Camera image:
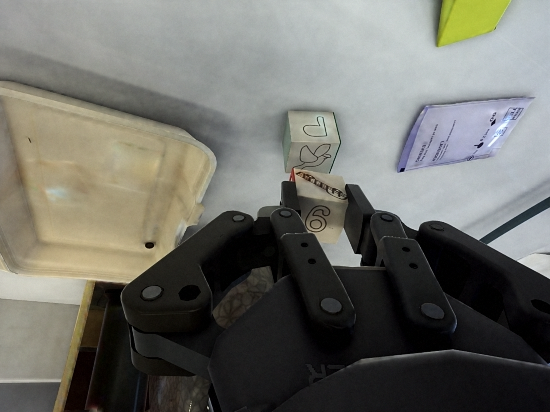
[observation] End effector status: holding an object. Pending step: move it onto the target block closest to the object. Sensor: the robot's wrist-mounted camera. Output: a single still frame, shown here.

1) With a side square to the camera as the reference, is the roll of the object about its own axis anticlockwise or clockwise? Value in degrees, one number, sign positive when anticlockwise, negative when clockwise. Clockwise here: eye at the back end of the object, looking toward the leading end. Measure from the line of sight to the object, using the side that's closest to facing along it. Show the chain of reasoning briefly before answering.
Across its leading end, its midline runs from x=286, y=188 to x=335, y=196
Square to the camera, that would run from x=286, y=196 to x=336, y=187
So it's rolled about 23° clockwise
Final answer: -23
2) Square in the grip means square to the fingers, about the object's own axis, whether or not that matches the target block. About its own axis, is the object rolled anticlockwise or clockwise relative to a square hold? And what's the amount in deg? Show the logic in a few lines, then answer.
Across its leading end, its midline runs from x=286, y=188 to x=335, y=196
Square in the fingers, that would run from x=286, y=190 to x=336, y=193
So it's rolled about 7° clockwise
Final answer: clockwise, 7°
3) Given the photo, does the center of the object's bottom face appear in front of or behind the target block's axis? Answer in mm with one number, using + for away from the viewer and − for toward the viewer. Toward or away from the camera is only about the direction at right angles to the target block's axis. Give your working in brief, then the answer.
Leading end at x=311, y=192, target block at x=311, y=158
Gap along the axis ≈ 24.5 mm
Pushed straight on, it lands at x=306, y=162
Its miss has a component of 2.4 px away from the viewer
Scale that way ≈ 1.03 px/mm
Offset = 2.4 / 1.03 = 2.3 mm
Final answer: 2.3
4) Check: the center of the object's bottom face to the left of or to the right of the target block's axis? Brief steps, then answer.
Leading end at x=311, y=192, target block at x=311, y=158
Gap along the axis ≈ 24.5 mm
Pushed straight on, it lands at x=306, y=162
Its miss has a component of 6.0 px to the left
Scale that way ≈ 1.55 px/mm
Offset = 6.0 / 1.55 = 3.9 mm
Final answer: left
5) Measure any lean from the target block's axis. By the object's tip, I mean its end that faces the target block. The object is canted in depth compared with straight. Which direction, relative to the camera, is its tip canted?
Away from the camera
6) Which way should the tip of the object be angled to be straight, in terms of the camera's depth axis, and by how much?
Toward the camera, 20°
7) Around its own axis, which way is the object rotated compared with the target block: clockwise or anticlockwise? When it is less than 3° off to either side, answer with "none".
clockwise
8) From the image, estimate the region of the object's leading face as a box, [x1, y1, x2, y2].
[281, 167, 343, 214]
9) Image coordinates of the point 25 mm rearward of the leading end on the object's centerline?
x=315, y=217
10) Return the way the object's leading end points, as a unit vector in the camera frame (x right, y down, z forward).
[0.00, -0.58, 0.81]
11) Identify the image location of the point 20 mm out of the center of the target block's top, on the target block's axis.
x=316, y=183
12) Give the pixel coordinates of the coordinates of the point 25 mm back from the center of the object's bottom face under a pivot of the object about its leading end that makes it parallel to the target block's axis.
x=317, y=227
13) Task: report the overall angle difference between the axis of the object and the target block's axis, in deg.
20°
